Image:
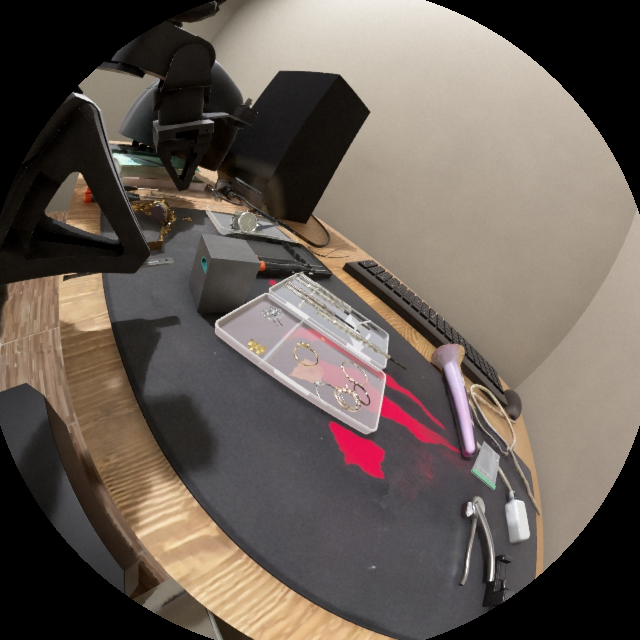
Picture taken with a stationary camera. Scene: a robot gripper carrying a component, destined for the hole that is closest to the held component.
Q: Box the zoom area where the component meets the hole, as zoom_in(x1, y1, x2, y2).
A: zoom_in(130, 230, 230, 330)
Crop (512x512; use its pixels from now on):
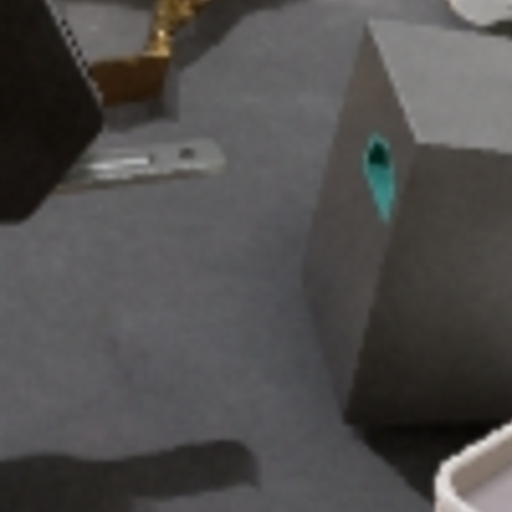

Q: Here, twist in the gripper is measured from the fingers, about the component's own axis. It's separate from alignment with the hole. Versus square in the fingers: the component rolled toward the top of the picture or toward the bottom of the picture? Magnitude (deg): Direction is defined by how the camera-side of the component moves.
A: Can't tell exactly from this view: probably between 32 degrees up and 5 degrees down. A closer look or another angle would help.

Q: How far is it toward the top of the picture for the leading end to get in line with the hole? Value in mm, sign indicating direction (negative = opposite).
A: -0.4

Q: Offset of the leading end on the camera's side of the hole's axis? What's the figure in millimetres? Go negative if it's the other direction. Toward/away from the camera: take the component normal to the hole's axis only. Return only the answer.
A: 1.9

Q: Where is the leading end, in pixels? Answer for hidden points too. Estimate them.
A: (222, 154)

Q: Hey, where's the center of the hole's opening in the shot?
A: (380, 169)

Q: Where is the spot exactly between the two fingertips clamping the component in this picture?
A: (58, 147)

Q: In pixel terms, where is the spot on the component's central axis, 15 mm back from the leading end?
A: (94, 169)

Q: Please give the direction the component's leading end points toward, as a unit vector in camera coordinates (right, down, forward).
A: [0.60, -0.21, 0.77]

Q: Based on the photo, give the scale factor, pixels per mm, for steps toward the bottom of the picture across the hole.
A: 8.6

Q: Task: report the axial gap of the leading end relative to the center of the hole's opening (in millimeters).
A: 19.9 mm

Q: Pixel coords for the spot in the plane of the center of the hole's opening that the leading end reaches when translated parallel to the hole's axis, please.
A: (385, 166)
